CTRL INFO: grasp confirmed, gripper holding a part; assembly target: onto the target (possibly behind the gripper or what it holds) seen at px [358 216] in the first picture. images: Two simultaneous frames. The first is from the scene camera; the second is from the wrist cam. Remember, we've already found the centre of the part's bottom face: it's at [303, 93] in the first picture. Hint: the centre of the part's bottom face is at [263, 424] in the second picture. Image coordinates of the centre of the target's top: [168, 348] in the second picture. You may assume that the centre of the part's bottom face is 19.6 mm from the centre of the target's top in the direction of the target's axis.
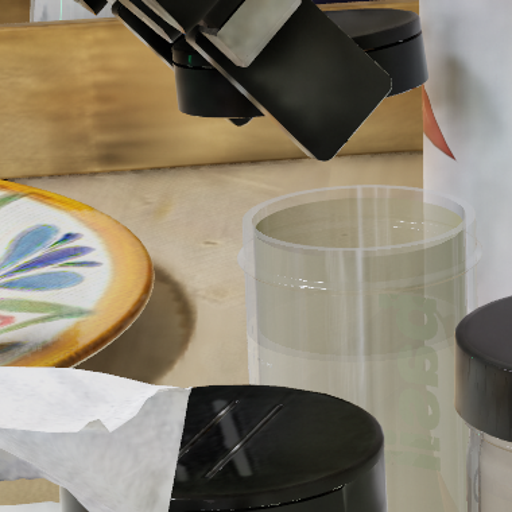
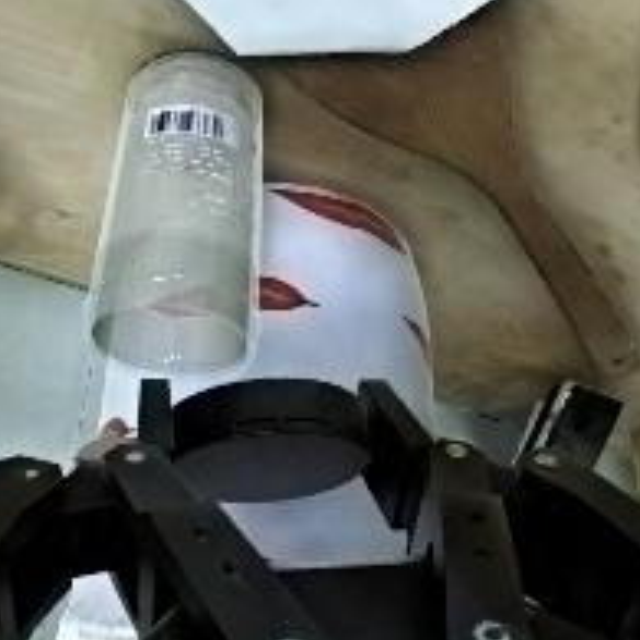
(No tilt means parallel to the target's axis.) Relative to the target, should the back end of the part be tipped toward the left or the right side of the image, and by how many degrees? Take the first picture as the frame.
Toward the right side, 5 degrees
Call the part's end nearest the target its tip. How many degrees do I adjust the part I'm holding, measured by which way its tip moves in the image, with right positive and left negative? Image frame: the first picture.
-5°
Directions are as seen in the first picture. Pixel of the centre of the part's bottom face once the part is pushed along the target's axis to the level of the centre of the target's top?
[307, 186]
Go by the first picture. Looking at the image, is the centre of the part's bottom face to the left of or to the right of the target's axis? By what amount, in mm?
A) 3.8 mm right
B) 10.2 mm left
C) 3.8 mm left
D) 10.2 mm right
B
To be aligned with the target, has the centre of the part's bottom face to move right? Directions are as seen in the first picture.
yes
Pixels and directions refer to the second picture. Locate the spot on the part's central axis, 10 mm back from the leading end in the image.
[266, 462]
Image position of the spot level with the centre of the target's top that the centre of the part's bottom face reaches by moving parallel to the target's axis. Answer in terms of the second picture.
[266, 354]
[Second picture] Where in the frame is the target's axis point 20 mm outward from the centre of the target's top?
[160, 418]
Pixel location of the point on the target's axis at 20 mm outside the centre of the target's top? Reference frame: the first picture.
[355, 118]
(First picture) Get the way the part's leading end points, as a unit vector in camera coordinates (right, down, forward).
[0.12, 0.97, 0.21]
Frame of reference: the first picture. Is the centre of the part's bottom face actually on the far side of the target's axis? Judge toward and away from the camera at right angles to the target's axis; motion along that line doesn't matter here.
yes
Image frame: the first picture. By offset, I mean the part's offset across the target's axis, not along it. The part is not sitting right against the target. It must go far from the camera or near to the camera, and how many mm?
Near to the camera, by 23.6 mm.
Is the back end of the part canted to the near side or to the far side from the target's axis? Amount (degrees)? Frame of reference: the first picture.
5 deg to the far side
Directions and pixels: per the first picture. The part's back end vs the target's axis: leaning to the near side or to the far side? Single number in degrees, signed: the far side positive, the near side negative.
5
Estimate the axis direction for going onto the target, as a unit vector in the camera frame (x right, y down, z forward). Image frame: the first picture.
[0.03, 0.95, 0.30]
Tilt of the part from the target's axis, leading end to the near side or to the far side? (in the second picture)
far side
